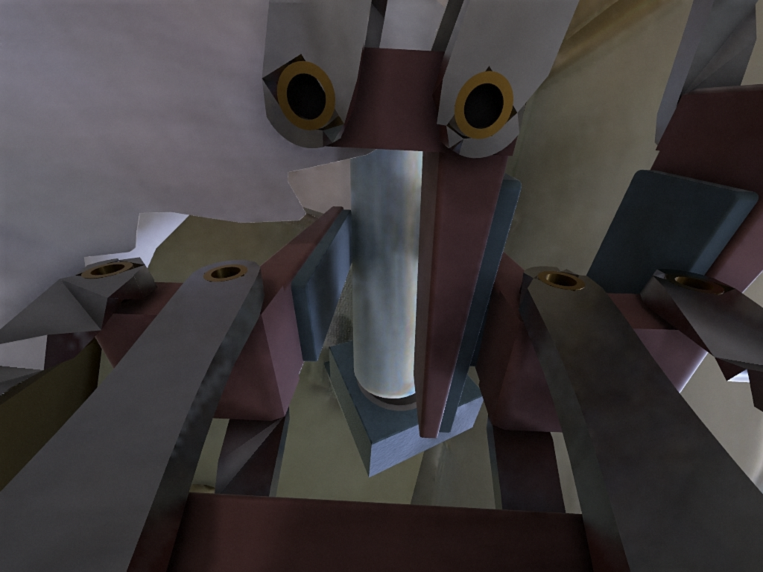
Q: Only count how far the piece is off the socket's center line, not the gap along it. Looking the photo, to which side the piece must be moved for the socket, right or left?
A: Right

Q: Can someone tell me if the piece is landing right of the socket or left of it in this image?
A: It's landing left of it.

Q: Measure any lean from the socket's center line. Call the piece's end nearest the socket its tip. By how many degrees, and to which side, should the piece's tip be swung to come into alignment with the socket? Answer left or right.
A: 5.3 degrees, left

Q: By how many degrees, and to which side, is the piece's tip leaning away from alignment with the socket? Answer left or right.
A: 5.3 degrees, right

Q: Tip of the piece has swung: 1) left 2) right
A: 2

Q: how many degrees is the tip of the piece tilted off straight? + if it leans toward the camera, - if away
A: +9.4°

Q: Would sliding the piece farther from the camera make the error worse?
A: No

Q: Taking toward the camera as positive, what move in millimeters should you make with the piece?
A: -10.0 mm

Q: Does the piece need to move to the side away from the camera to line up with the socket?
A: Yes
